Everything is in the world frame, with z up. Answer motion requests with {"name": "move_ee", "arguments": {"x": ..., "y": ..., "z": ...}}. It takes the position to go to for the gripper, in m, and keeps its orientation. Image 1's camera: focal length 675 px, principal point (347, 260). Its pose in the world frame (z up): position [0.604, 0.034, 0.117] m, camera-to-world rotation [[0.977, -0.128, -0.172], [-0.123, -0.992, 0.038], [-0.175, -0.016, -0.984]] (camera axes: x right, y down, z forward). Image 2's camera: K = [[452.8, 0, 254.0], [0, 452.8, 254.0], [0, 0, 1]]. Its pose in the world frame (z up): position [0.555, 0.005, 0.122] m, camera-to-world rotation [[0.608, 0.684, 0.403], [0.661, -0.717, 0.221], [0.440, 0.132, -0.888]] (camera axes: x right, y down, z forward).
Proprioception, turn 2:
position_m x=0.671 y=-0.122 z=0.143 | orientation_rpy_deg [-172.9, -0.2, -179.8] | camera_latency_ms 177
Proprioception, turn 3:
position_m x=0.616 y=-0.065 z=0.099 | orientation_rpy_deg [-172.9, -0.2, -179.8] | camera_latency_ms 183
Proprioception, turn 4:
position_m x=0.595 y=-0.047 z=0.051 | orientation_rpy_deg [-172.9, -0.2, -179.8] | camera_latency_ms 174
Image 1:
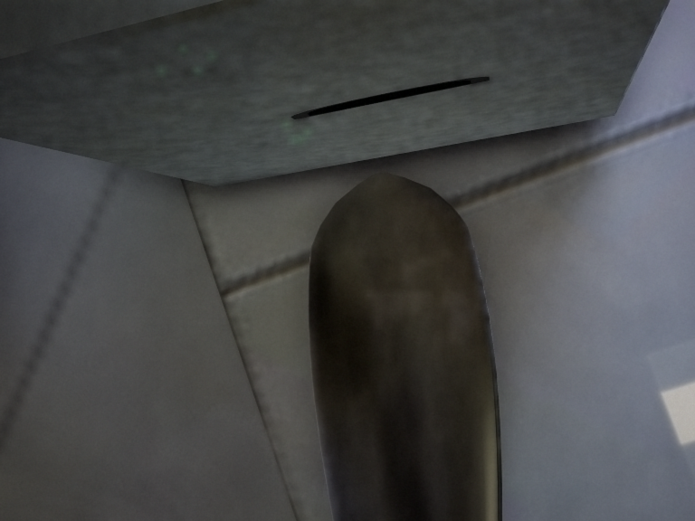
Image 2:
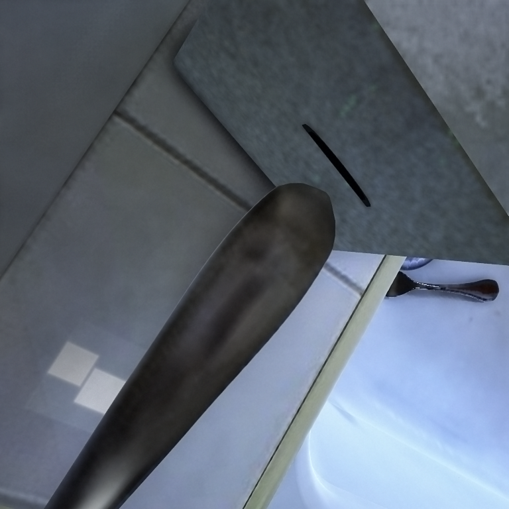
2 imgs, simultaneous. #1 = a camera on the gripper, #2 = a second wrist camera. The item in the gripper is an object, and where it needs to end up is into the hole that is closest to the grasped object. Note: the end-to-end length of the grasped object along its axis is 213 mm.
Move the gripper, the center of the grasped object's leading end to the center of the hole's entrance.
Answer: {"name": "move_ee", "arguments": {"x": 0.596, "y": -0.036, "z": 0.044}}

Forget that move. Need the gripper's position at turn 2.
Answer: x=0.671 y=-0.122 z=0.143
